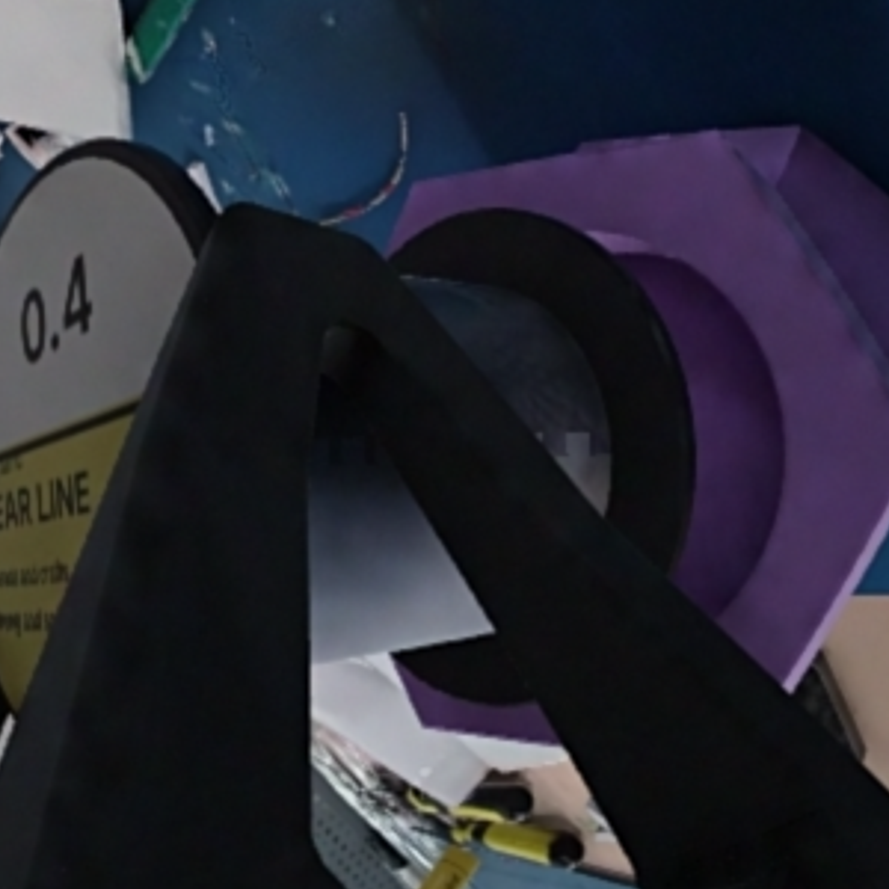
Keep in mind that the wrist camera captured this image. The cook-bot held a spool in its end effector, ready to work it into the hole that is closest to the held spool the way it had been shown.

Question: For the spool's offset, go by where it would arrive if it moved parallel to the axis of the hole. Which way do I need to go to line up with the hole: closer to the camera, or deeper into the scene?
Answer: Deeper into the scene.

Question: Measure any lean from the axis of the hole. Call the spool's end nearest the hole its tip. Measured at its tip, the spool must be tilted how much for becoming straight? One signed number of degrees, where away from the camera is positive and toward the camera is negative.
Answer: +14.9°
